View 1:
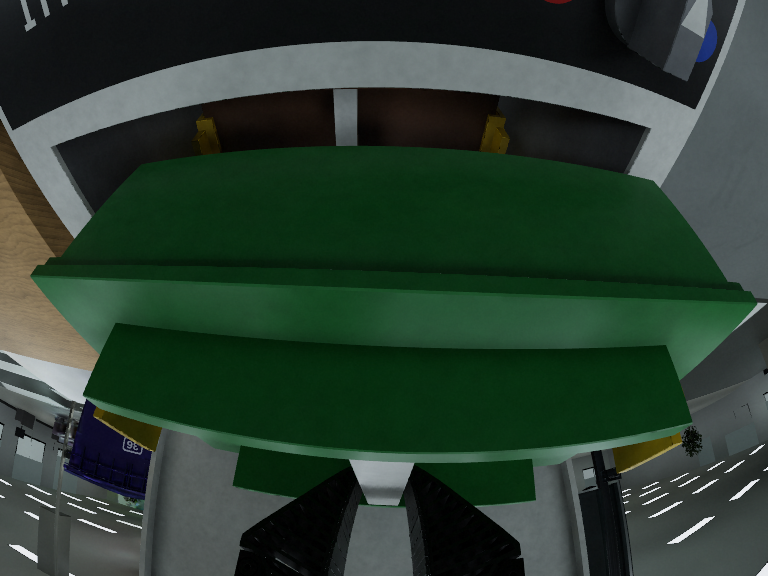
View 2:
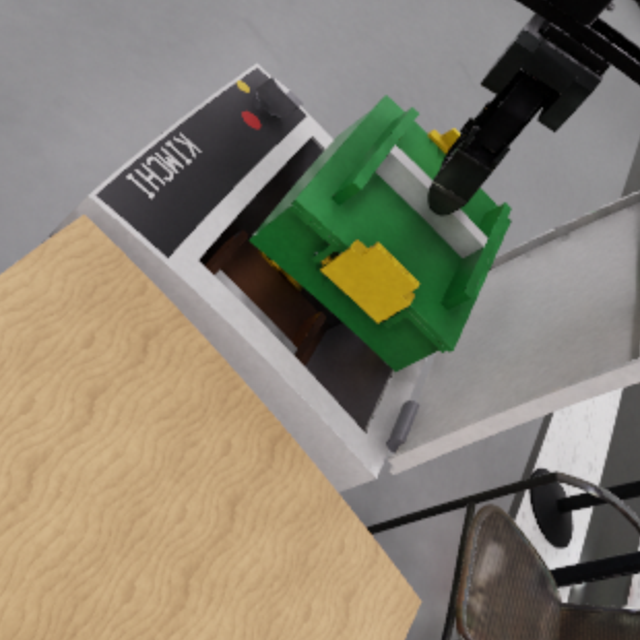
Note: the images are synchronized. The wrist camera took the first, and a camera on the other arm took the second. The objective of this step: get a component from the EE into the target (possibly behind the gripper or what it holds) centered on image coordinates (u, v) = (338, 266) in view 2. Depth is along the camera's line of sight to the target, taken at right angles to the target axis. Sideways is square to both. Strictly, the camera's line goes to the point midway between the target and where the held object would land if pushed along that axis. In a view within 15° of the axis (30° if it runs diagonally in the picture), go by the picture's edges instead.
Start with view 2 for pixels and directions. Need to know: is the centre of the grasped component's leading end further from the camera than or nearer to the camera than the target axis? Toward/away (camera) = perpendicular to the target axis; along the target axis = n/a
Further

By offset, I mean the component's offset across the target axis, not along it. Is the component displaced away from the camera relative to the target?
Yes

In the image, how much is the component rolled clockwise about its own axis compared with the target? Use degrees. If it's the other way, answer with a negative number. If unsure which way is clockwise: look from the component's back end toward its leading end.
-1

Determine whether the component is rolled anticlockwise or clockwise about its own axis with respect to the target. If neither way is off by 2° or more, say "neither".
neither

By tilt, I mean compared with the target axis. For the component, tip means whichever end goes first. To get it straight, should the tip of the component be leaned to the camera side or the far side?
Lean it 7° to the camera side.

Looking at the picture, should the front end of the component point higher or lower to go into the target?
higher

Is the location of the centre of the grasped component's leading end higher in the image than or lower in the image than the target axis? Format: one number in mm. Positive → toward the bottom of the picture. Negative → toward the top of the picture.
-5.7

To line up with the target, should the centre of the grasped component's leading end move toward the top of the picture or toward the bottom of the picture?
Down

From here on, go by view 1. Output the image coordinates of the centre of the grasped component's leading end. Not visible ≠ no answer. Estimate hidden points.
(392, 298)

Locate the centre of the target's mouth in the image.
(344, 263)

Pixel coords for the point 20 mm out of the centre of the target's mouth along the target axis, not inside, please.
(343, 297)

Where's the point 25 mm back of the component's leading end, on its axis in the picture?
(390, 346)

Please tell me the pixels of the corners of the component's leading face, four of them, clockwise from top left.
(141, 163), (653, 180), (536, 375), (244, 363)

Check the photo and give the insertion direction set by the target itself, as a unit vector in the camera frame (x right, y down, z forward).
[-0.04, -0.81, 0.58]

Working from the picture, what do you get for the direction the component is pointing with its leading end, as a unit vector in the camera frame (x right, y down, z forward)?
[0.05, -0.75, 0.66]

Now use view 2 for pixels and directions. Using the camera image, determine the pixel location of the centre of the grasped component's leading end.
(365, 243)

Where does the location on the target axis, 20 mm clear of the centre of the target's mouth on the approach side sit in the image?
(357, 255)

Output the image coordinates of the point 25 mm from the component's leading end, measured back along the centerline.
(387, 229)

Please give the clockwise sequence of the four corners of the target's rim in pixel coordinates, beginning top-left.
(312, 135), (436, 277), (365, 434), (197, 260)

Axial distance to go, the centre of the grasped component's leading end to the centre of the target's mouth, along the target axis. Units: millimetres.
21.4 mm

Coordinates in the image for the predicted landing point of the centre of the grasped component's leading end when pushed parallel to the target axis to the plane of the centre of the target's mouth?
(345, 254)

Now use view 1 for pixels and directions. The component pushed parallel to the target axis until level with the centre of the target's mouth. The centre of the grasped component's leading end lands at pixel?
(390, 262)
